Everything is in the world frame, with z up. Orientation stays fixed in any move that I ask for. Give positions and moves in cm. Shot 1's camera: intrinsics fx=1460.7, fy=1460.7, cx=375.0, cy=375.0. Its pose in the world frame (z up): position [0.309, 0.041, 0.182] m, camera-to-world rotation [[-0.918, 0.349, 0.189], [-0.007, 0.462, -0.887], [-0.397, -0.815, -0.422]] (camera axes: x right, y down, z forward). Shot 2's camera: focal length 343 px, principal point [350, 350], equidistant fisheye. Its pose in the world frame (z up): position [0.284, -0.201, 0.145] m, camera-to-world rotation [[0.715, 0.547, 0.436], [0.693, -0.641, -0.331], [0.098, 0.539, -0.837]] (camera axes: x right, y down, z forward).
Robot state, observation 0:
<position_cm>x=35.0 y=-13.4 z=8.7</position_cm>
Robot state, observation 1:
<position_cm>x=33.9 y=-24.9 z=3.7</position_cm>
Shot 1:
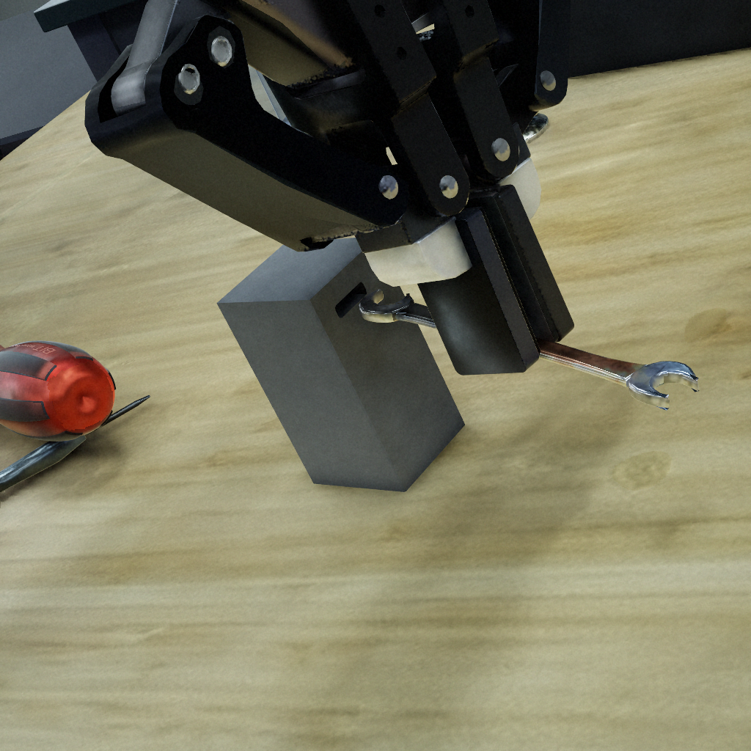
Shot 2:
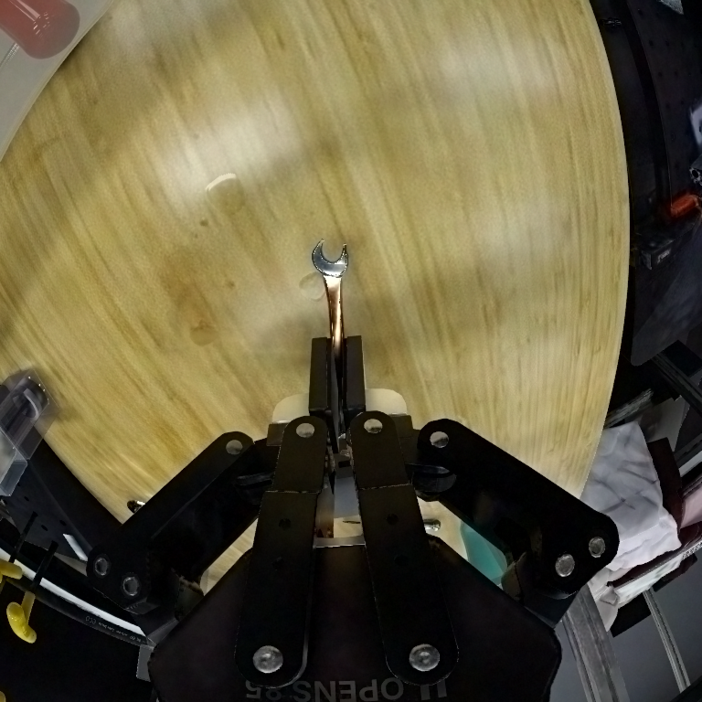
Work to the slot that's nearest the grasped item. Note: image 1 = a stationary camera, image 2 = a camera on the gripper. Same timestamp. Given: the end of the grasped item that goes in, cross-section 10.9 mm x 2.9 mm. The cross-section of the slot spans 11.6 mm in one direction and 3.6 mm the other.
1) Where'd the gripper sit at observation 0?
x=35.0 y=-13.4 z=8.7

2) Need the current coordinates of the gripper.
x=33.9 y=-24.9 z=3.7
